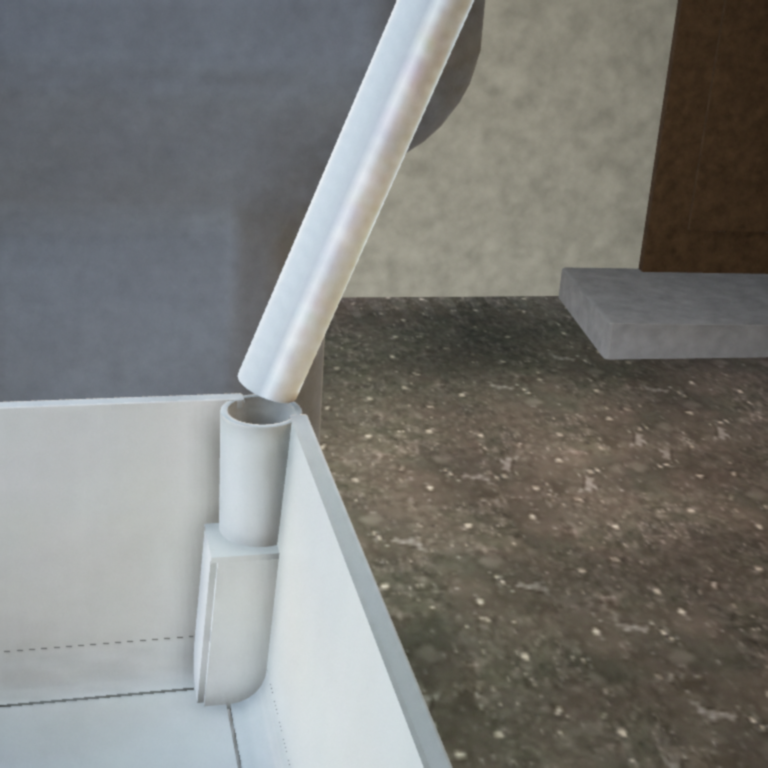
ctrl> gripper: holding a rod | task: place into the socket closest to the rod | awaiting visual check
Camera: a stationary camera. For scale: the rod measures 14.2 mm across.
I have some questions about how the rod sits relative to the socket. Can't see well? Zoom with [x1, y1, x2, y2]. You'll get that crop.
[90, 130, 440, 480]
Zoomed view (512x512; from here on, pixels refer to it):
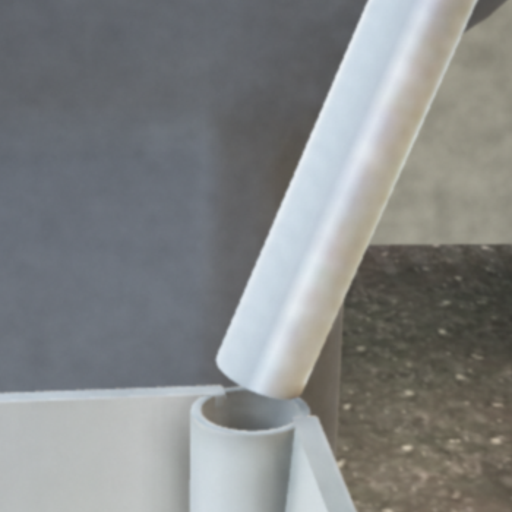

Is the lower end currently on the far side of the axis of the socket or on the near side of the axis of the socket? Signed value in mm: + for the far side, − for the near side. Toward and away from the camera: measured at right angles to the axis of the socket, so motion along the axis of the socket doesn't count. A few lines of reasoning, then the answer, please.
Lower end at (258,376), socket at (250,409)
Gap along the axis ≈ 3.8 mm
Pushed straight in, it lands at (258,399)
Its miss has a component of 10.6 px to the far side
Scale that way ≈ 2.65 px/mm
Offset = 10.6 / 2.65 = 4.0 mm
Answer: 4.0

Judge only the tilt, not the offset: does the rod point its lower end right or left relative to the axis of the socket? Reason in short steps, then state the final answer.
Lower end at (258,376)
50 mm back along its center line: (386,83)
If it were straight, that would be at (266,57)
The difference has a component of 120.8 px right
At about 6.91 px/mm, that's 120.8 / 6.91 = 17.5 mm
Its rear end leans asin(17.5 / 50) = 20° that way, so its lower end points left
Answer: Left
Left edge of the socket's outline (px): (201,408)
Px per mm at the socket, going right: 6.5
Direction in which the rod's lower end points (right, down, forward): [-0.40, 0.86, 0.32]
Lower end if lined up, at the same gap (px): (251,386)
